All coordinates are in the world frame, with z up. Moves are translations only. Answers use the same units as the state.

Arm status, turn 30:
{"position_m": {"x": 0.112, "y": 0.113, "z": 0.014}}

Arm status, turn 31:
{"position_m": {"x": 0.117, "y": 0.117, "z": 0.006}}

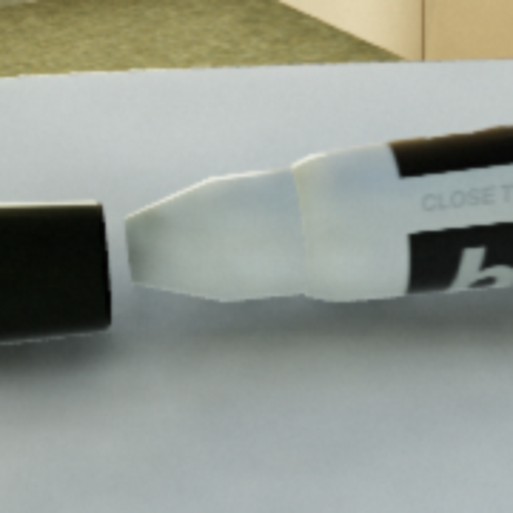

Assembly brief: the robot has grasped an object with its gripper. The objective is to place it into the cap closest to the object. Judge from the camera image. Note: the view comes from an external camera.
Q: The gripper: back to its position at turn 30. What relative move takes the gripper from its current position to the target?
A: {"x": -0.005, "y": -0.004, "z": 0.008}
